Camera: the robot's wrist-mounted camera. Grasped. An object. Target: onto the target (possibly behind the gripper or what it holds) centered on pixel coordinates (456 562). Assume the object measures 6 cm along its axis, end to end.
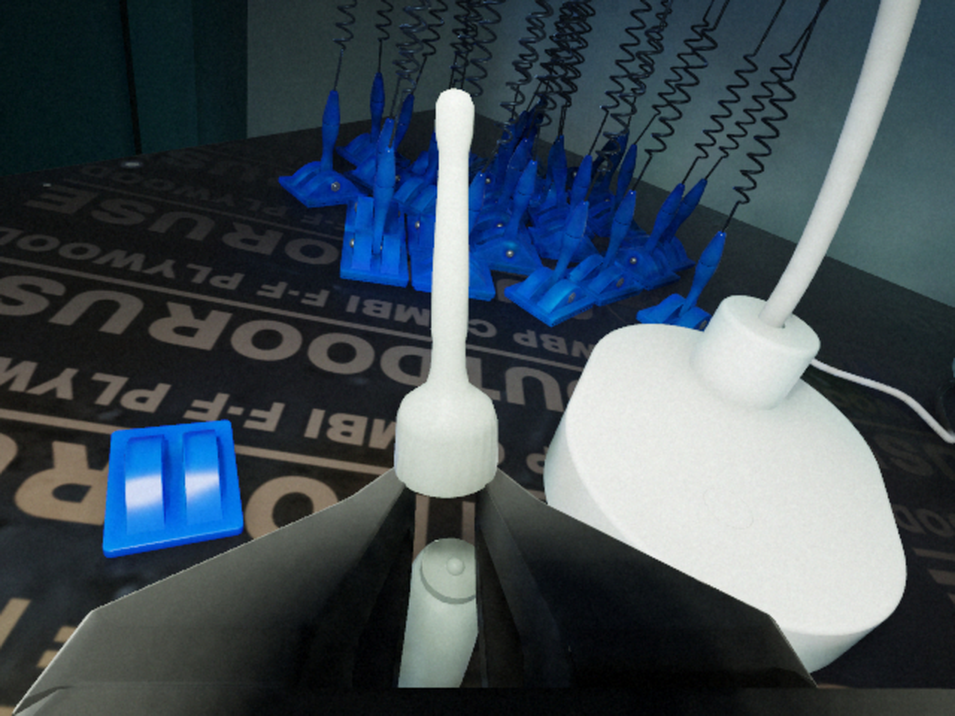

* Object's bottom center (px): [445, 466]
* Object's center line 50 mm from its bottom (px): [453, 171]
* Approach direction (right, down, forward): [-0.24, 0.78, 0.58]
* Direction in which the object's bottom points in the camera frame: [-0.04, 0.91, 0.41]
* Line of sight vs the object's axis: 55°
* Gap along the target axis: 24.0 mm
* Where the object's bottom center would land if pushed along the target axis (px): [421, 546]
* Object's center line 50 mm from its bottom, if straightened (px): [526, 200]

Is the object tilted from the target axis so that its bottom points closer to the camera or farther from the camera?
Closer

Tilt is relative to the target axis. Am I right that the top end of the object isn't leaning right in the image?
Yes
